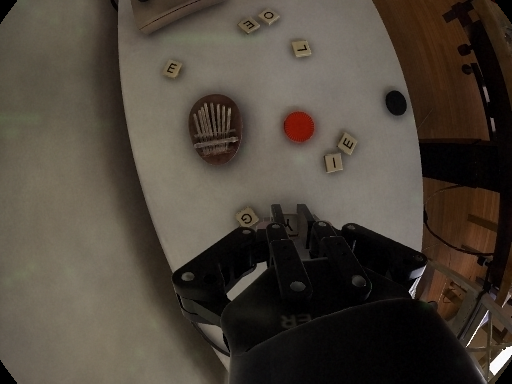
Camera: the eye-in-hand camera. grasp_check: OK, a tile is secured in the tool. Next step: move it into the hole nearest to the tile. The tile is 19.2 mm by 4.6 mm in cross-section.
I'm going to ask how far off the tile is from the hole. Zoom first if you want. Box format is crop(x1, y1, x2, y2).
crop(230, 180, 330, 280)
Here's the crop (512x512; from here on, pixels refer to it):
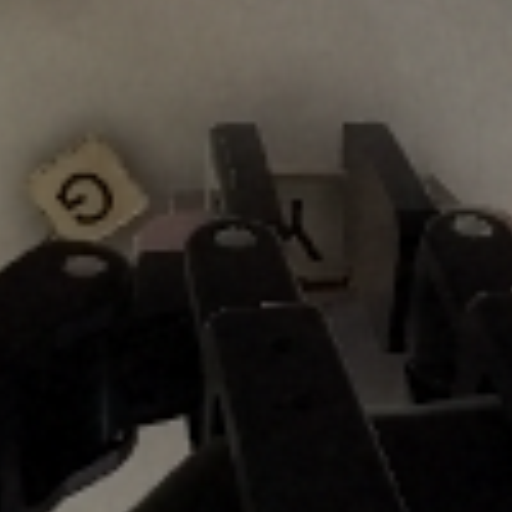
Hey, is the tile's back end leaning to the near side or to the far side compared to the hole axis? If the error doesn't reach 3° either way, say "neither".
near side
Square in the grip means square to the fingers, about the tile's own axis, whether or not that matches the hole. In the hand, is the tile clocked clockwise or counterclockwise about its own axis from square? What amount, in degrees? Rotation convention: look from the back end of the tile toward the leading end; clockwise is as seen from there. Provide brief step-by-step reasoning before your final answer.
Across its leading end, its midline runs from (232, 273) to (345, 274)
Square in the fingers, that would run from (232, 275) to (345, 271)
So it's rolled about 5° clockwise
Answer: clockwise, 5°
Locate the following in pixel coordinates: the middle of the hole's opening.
(293, 285)
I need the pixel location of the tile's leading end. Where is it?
(289, 274)
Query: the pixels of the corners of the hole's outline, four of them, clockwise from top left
(230, 282), (349, 274), (356, 287), (234, 296)
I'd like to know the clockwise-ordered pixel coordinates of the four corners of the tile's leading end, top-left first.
(232, 266), (344, 267), (347, 281), (232, 280)
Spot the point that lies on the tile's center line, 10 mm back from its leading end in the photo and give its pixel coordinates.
(292, 220)
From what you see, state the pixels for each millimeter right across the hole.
6.0
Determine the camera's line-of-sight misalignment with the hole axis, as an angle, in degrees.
67°
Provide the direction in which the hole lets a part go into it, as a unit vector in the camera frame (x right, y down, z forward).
[0.05, 0.98, 0.18]
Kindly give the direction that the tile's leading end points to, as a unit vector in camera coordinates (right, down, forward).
[0.00, 0.95, 0.30]
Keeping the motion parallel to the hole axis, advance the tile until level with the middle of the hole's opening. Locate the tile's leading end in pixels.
(289, 282)
